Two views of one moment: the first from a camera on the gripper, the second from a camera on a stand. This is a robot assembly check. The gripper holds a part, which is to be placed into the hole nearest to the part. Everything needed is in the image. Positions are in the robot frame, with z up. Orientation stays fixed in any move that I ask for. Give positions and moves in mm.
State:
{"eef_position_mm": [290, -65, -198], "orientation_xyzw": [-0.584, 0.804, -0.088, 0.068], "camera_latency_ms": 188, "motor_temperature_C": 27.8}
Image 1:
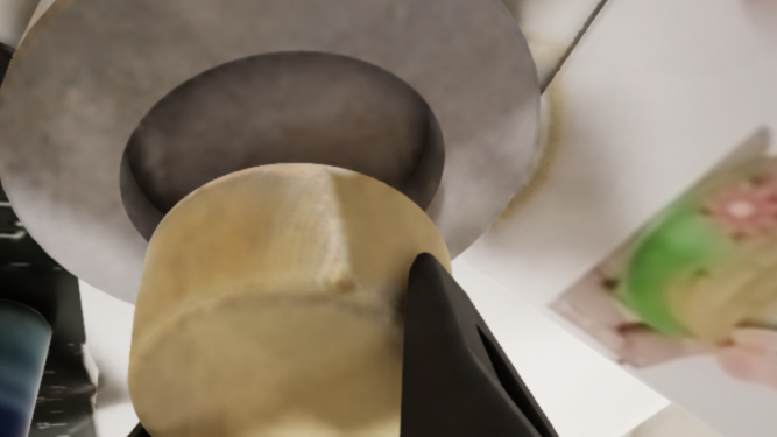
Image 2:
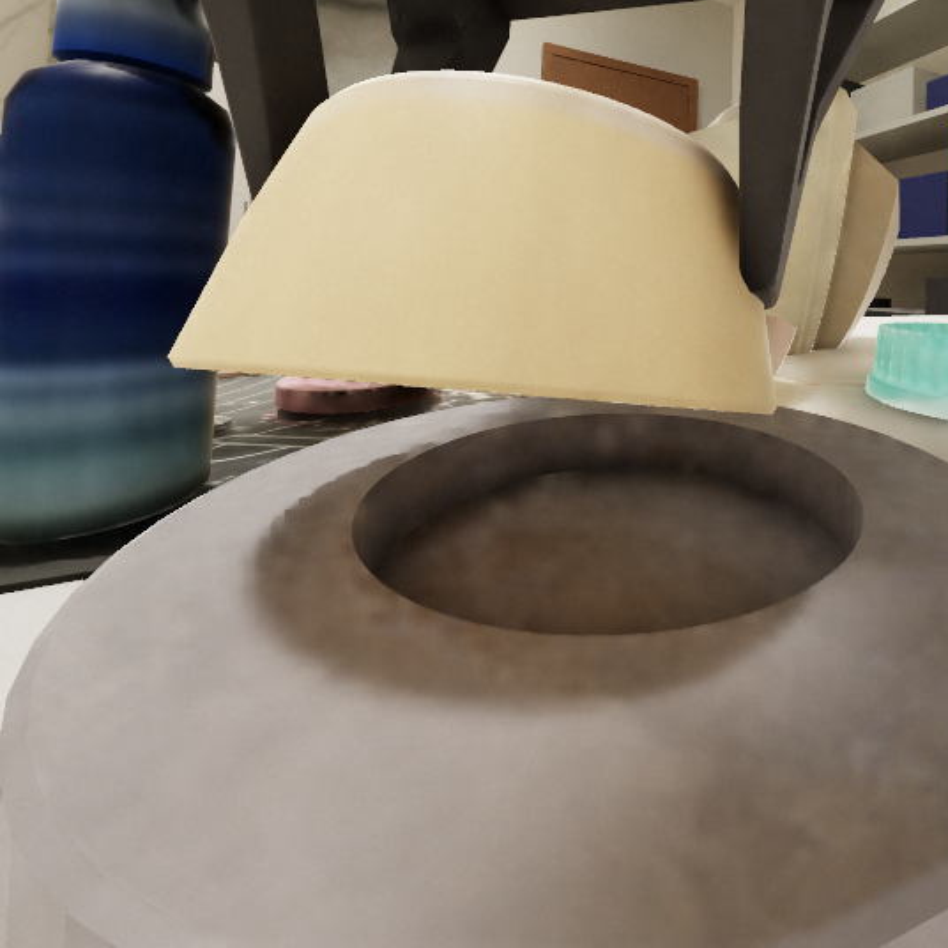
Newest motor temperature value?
27.8 C
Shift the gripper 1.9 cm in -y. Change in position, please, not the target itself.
[0, -19, 0]
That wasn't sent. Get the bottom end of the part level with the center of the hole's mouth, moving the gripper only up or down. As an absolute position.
[290, -65, -212]
